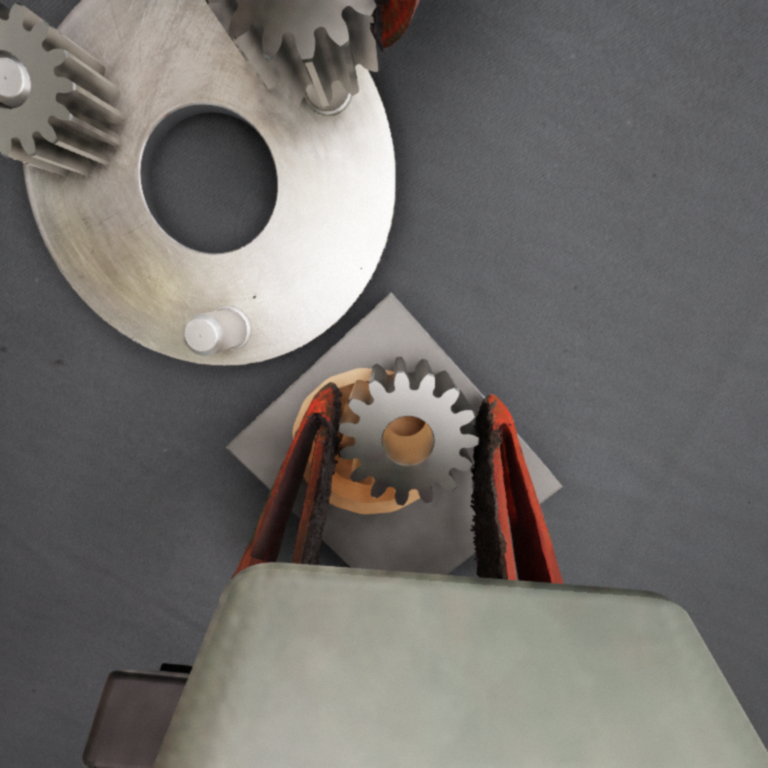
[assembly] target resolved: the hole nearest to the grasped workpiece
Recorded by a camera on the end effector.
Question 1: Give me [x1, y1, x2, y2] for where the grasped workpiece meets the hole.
[230, 250, 610, 630]
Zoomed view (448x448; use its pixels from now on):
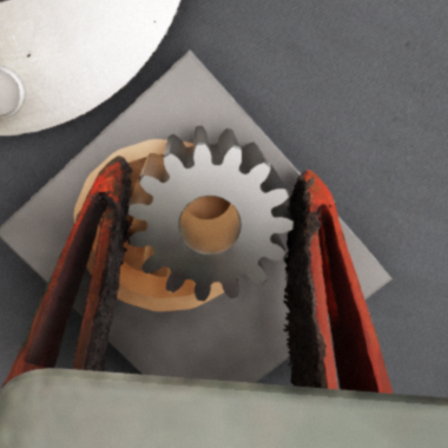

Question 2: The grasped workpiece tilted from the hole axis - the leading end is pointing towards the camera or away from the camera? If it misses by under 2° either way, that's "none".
none

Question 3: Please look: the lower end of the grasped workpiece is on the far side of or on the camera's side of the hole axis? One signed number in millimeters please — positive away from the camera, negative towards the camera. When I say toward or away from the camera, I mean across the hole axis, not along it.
-12.4
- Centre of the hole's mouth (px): [164, 228]
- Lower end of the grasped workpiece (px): [206, 195]
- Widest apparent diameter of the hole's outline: 152 px
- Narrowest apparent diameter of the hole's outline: 142 px
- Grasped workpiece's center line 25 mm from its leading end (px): [209, 225]
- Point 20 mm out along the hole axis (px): [159, 255]
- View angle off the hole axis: 21°
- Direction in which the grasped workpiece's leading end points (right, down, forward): [0.02, -0.23, 0.97]
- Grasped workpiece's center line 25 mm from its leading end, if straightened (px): [208, 224]
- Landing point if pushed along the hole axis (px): [206, 192]
